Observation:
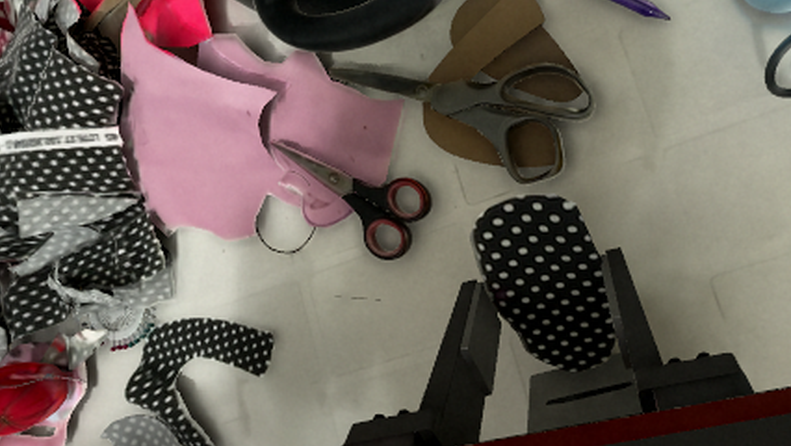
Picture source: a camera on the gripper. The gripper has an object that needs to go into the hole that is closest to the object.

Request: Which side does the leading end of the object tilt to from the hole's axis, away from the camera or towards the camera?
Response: Away

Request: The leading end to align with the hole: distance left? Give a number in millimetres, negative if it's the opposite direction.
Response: 3

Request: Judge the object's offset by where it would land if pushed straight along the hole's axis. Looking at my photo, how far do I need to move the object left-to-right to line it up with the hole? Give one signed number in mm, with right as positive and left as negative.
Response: -3 mm

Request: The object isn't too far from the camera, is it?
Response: Yes, it is.

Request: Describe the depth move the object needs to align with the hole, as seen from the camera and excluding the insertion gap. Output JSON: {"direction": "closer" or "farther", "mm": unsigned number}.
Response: {"direction": "closer", "mm": 6}

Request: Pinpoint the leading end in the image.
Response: [583, 370]

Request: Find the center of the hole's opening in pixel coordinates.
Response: [588, 394]

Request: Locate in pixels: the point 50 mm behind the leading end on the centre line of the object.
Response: [557, 307]

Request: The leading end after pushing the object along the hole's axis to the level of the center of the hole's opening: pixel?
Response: [589, 382]

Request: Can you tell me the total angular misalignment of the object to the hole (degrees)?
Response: 8 degrees
